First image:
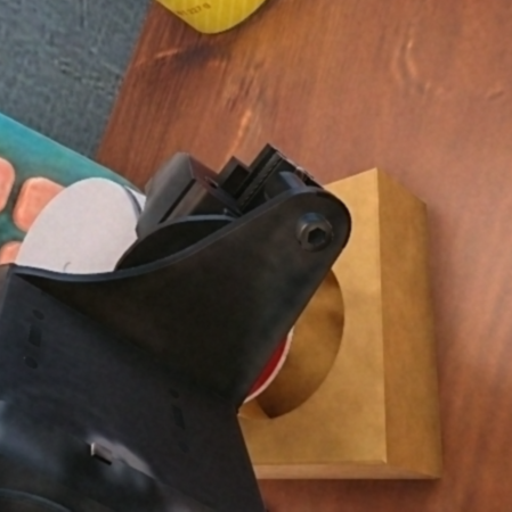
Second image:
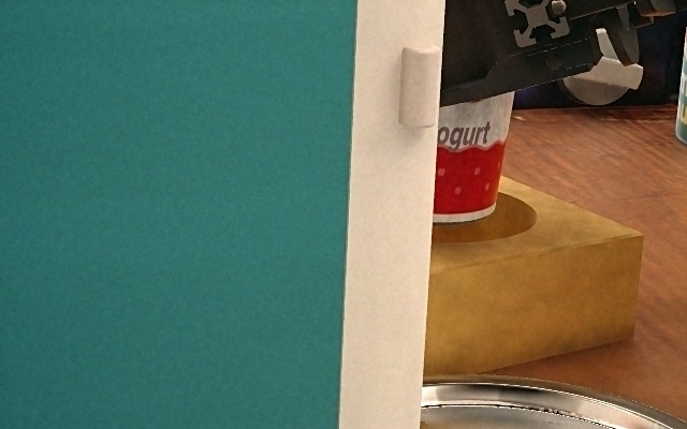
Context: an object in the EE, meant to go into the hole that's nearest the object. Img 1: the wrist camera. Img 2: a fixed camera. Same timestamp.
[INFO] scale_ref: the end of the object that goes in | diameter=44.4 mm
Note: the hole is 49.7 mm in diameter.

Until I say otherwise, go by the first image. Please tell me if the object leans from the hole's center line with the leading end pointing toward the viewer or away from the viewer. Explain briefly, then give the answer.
If it were straight, the object would be seen about 45° from end-on
It's seen about 41° from end-on
Its tail end leans 45 - 41 = 4° toward the viewer, so its leading end points away from the viewer
Answer: Away
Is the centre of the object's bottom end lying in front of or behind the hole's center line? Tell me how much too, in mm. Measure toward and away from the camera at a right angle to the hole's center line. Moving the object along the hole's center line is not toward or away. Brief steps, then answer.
The first image: leading end at [230, 329], hole at [267, 328]
The second image: leading end at [403, 197], hole at [435, 210]
Let g be the gap along the axis, d the offset away from the first image's camera, and s the offset downward in the first image
s ≈ 4.1 mm
In the first image it looks 9.5 mm out along the axis: 0.68 g + 0.74 d - 0.01 s = 9.5
In the second image it looks 2.4 mm out along the axis: 0.96 g - 0.07 d - 0.29 s = 2.4
Solving: g = 4.4 mm, d = 8.9 mm
Answer: 8.9 mm behind
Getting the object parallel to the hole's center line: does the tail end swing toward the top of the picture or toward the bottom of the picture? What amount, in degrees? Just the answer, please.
0°
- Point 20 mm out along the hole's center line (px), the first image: [218, 308]
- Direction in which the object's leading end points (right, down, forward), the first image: [0.67, 0.32, 0.67]
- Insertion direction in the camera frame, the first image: [0.72, 0.34, 0.61]
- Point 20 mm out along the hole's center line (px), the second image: [440, 130]
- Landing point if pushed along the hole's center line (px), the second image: [402, 215]
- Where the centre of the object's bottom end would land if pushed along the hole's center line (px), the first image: [240, 333]
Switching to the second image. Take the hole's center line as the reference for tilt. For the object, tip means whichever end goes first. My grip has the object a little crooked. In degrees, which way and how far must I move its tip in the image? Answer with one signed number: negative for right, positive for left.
-5°
